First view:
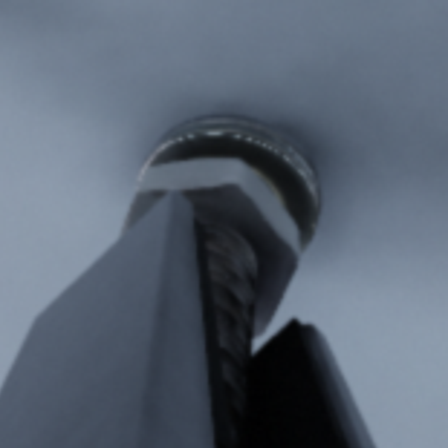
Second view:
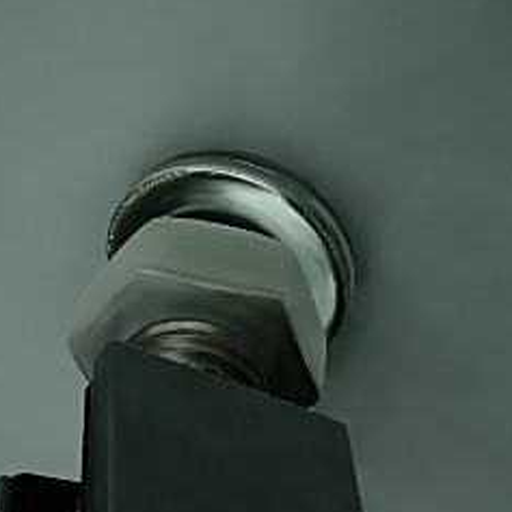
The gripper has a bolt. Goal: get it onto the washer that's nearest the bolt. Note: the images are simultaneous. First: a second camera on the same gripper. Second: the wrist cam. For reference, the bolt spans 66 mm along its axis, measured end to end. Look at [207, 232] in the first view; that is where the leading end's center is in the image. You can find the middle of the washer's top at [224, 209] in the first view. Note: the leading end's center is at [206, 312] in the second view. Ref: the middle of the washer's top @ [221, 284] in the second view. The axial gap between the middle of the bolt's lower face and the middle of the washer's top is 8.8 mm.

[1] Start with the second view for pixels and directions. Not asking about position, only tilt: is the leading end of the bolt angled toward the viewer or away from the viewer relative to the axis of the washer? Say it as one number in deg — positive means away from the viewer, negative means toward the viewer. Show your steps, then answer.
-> Leading end at [206, 312]
10 mm back along its center line: [195, 364]
If it were straight, that would be at [181, 361]
The difference has a component of 3.1 px toward the viewer
At about 5.19 px/mm, that's 3.1 / 5.19 = 0.6 mm
Its back end leans asin(0.6 / 10) = 3° that way, so its leading end points away from the viewer
Answer: +3
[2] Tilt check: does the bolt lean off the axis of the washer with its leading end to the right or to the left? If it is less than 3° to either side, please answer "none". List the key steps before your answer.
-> Leading end at [206, 312]
10 mm back along its center line: [195, 364]
If it were straight, that would be at [181, 361]
The difference has a component of 13.3 px to the right
At about 7.72 px/mm, that's 13.3 / 7.72 = 1.7 mm
Its back end leans asin(1.7 / 10) = 10° that way, so its leading end points to the left
Answer: Left
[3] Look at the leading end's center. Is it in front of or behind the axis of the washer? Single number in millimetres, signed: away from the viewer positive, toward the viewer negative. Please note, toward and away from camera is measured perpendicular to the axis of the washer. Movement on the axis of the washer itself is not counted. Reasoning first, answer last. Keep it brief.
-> The second view: leading end at [206, 312], washer at [221, 284]
The first view: leading end at [207, 232], washer at [224, 209]
Let g be the gap along the axis, d the offset away from the second view's camera, and s the offset to the right in the second view
s ≈ 0.0 mm
In the second view it looks 4.2 mm out along the axis: 0.68 g + 0.74 d = 4.2
In the first view it looks -2.2 mm across the axis (right is positive): 0.92 d + 0.39 s = -2.2
Solving: g = 8.8 mm, d = -2.4 mm
Answer: -2.4
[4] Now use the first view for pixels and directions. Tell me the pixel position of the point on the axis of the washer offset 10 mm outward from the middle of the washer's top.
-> [217, 243]
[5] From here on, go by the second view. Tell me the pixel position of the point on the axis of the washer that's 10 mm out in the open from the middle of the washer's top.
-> [198, 329]
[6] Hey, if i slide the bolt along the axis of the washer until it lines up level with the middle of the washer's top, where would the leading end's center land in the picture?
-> [226, 273]
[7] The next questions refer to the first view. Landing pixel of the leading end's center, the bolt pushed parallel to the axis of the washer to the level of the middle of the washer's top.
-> [213, 203]
